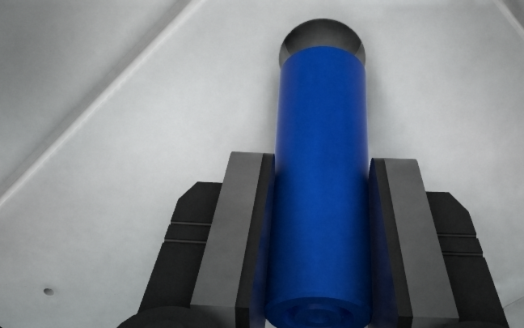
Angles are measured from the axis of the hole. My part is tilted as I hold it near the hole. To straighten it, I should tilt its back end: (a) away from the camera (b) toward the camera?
b
